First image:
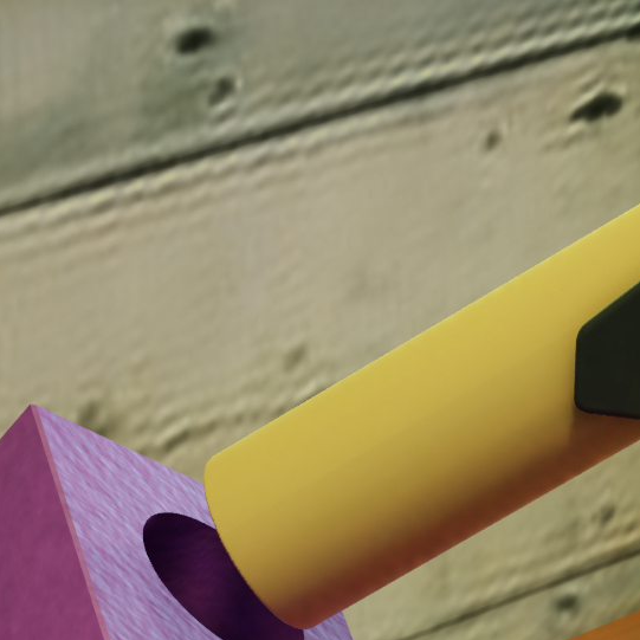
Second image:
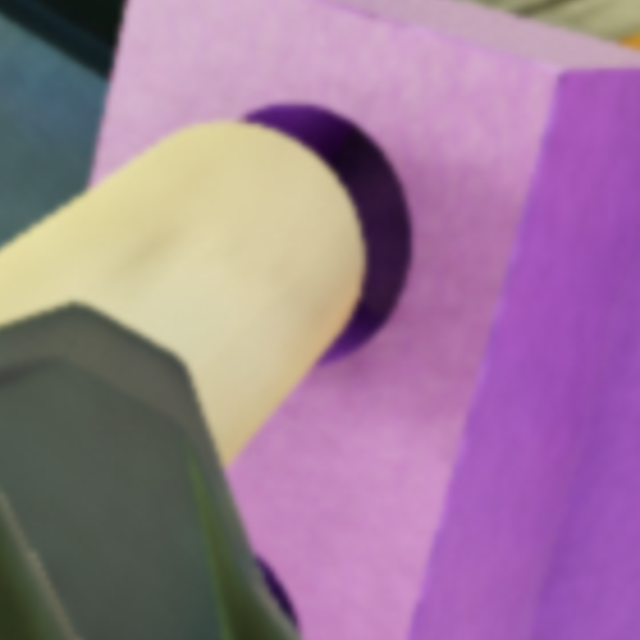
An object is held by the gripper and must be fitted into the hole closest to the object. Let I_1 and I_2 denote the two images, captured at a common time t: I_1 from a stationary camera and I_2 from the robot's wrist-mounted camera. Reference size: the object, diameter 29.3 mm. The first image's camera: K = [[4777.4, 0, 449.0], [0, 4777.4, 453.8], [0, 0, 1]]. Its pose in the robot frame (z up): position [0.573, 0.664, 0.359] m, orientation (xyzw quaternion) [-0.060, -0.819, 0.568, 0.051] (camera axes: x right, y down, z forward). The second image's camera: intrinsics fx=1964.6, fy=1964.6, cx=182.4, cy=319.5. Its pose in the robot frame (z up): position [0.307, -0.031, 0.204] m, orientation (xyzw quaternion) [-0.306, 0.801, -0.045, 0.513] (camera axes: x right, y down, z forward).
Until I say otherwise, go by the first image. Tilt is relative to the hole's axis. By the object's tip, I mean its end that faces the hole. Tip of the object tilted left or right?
Left
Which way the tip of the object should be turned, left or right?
It should be turned to the right.
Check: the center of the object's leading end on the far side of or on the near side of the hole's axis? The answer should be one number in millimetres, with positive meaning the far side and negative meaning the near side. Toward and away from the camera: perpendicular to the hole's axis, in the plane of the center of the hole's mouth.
-1.5
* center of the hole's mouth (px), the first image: (224, 586)
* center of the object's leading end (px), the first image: (259, 544)
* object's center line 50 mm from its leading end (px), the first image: (541, 379)
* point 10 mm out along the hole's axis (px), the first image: (265, 540)
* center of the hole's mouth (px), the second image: (293, 235)
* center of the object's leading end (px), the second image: (238, 248)
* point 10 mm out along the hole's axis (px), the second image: (247, 243)
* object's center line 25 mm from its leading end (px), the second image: (158, 320)
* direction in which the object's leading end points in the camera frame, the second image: [0.35, -0.32, 0.88]
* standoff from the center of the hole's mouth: 9.7 mm
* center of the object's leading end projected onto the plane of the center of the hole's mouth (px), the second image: (283, 240)
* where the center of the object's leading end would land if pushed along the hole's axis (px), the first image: (219, 588)
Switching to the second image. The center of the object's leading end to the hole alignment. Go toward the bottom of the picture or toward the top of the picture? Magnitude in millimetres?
up, 0.4 mm
